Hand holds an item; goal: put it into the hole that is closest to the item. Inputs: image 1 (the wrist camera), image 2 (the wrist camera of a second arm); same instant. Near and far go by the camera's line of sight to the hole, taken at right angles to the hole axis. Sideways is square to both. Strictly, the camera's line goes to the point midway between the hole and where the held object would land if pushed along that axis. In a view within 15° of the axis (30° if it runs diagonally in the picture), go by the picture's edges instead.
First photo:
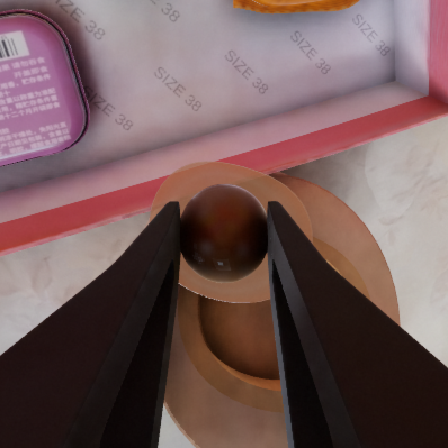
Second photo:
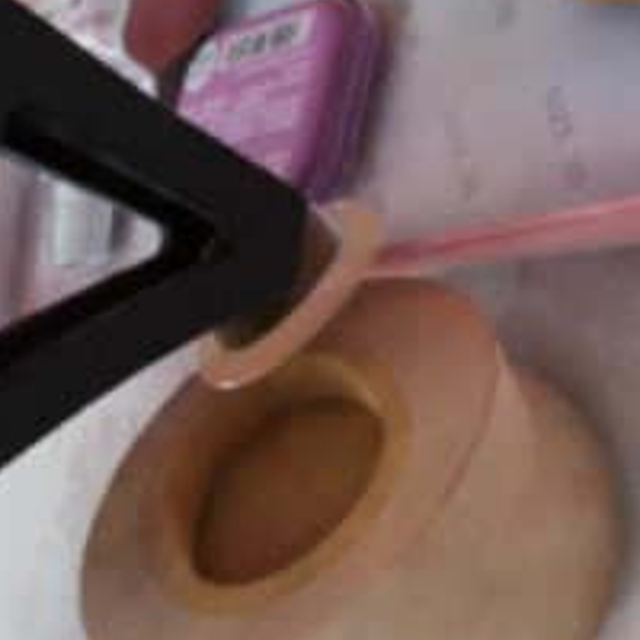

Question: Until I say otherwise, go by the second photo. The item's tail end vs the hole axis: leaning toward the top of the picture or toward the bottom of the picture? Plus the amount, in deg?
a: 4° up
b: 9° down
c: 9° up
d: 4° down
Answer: b
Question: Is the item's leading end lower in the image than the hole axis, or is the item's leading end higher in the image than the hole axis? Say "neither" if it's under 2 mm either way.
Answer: Higher
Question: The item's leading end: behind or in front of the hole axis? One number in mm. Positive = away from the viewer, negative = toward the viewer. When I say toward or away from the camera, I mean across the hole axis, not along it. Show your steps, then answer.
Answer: The second photo: leading end at (291, 288), hole at (272, 460)
The first photo: leading end at (230, 226), hole at (279, 306)
Let g be the gap along the axis, d the offset away from the second photo's camera, and s the offset downward in the second photo
s ≈ -16.8 mm
In the second photo it looks 21.8 mm out along the axis: 0.83 g + 0.56 d + 0.02 s = 21.8
In the first photo it looks -20.4 mm out along the axis: 0.34 g - 0.94 d + 0.08 s = -20.4
Solving: g = 10.4 mm, d = 24.0 mm
=> +24.0
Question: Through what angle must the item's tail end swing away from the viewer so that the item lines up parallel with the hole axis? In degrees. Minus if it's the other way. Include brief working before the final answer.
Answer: If it were straight, the item would be seen about 61° from end-on
It's seen about 70° from end-on
Its tail end leans 70 - 61 = 9° away from the viewer, so its leading end points toward the viewer
=> -9
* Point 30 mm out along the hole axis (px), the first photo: (319, 324)
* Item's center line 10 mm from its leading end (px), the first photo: (230, 228)
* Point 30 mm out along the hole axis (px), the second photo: (189, 326)
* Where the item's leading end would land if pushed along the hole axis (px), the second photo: (314, 332)
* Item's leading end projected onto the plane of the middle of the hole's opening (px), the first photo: (223, 227)
